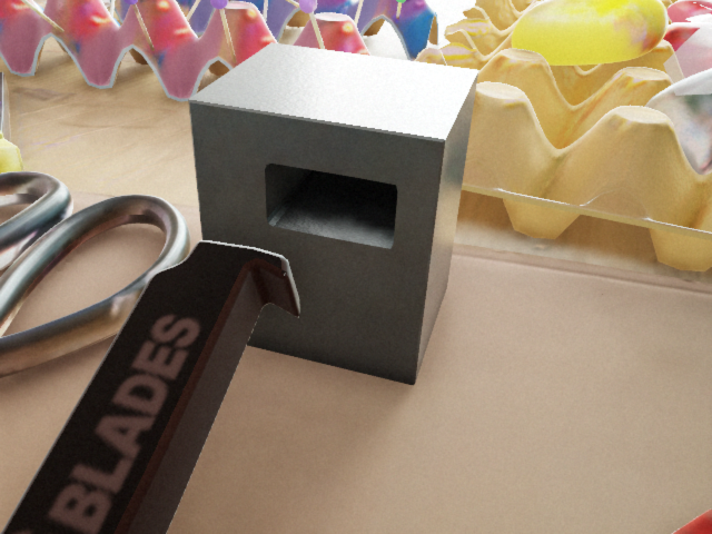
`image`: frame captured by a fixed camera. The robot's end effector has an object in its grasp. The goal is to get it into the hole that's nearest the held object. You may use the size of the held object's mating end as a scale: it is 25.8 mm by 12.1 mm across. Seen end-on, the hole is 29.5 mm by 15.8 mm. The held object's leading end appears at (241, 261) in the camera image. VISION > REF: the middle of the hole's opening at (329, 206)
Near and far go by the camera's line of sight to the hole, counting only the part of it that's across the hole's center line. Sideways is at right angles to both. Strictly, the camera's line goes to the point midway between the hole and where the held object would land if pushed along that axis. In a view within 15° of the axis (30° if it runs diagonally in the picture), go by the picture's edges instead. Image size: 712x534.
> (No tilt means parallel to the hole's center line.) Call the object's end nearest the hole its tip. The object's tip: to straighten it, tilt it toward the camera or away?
Away, by 11°.

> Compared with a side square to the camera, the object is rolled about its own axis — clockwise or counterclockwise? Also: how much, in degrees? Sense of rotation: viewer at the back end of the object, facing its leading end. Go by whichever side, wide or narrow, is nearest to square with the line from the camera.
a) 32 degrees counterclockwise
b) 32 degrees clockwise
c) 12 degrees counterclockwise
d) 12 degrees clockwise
a

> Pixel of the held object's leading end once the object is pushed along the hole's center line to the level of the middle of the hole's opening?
(287, 205)

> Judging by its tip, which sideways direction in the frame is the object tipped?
Left

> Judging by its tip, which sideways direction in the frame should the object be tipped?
Right

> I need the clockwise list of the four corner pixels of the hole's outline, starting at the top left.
(264, 161), (398, 184), (392, 249), (266, 225)

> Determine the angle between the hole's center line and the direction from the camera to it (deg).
34 degrees

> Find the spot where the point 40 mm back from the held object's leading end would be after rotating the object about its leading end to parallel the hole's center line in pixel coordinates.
(124, 406)

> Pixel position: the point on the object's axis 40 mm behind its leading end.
(150, 449)

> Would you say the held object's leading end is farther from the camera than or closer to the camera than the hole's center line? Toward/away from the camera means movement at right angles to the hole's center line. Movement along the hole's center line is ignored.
Farther

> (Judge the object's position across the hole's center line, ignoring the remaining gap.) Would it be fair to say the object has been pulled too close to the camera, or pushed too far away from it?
pushed

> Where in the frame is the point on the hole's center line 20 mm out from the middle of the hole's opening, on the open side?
(295, 253)

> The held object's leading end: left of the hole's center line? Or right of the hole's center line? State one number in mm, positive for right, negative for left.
-7.3

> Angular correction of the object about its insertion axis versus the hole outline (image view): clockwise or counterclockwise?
clockwise

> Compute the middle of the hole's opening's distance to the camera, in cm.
14.6 cm

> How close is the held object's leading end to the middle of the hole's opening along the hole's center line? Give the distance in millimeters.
23.9 mm
